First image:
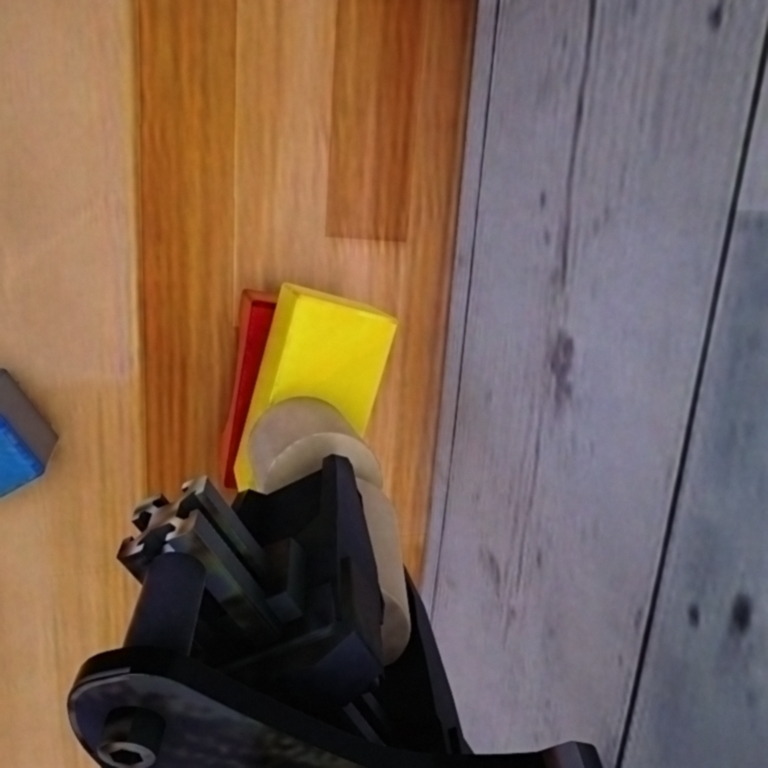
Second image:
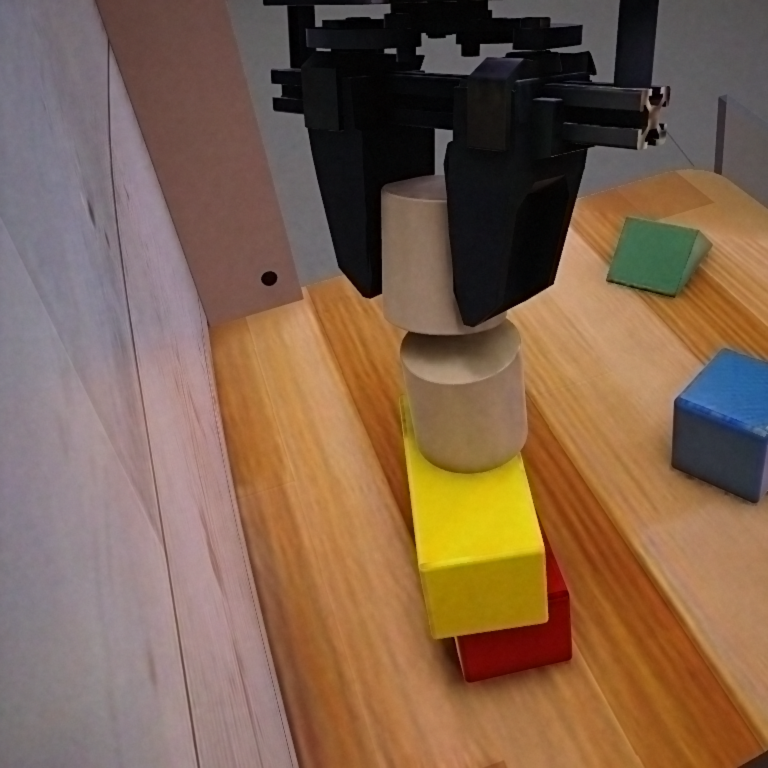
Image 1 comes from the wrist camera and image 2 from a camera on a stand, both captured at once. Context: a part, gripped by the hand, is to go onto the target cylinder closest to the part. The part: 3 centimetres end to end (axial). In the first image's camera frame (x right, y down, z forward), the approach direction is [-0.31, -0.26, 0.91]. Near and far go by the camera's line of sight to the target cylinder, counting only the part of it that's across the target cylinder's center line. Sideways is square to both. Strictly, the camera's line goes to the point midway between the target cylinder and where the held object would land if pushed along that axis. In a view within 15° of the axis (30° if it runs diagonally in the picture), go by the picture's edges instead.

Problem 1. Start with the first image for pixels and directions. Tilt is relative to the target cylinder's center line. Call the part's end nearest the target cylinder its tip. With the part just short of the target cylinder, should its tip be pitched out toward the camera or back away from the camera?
Back away from the camera
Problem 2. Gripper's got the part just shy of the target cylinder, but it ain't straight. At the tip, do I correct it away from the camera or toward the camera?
Away
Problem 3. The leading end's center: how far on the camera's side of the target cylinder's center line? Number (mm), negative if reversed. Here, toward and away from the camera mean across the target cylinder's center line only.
-6
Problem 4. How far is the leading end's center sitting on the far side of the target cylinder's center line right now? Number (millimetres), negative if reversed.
6
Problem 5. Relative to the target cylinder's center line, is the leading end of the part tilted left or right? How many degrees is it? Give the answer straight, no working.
right, 17.8°
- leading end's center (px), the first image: (332, 524)
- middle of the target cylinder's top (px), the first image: (324, 491)
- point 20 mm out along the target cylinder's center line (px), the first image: (346, 533)
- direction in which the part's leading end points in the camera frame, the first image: [-0.07, -0.49, 0.87]
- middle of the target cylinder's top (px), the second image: (459, 343)
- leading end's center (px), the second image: (444, 315)
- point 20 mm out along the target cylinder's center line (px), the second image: (450, 272)
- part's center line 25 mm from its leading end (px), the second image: (446, 209)
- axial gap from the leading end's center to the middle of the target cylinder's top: 5 mm
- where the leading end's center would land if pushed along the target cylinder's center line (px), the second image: (446, 330)
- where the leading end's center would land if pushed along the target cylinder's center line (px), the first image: (327, 515)
